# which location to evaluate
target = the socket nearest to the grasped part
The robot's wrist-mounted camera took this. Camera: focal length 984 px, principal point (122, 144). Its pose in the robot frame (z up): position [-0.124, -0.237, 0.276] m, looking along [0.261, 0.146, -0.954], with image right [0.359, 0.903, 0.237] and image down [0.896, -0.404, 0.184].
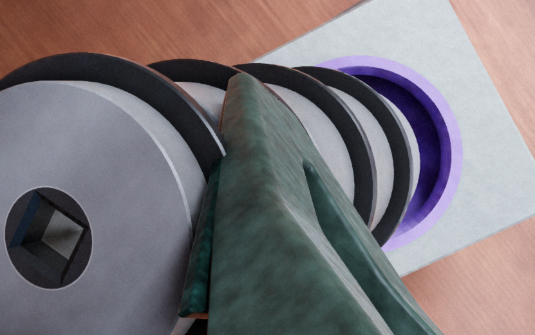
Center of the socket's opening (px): (358, 155)
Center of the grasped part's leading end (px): (339, 161)
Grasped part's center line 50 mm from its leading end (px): (271, 179)
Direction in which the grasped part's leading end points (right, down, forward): [0.46, -0.05, 0.89]
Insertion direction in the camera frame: [0.22, 0.01, 0.98]
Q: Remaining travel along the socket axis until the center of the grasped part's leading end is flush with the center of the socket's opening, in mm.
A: Unclear when looking along the axis: probably 0 to 13 mm. A look from the side would settle it.
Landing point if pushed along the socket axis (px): (339, 161)
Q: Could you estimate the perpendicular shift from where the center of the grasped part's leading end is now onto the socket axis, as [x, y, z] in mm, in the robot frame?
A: [-0.2, 4.3, 1.6]
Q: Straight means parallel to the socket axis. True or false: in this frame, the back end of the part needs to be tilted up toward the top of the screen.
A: True
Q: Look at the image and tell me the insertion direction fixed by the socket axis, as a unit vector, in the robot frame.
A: [0.34, 0.33, -0.88]
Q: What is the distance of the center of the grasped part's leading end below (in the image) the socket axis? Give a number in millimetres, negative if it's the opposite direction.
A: 1.6
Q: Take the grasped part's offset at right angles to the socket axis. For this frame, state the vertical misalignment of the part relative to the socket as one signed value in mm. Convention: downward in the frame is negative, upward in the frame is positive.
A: -1.6 mm
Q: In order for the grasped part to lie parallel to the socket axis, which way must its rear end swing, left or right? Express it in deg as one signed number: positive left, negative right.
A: -15
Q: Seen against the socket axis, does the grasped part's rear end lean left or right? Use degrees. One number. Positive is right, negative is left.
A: -15
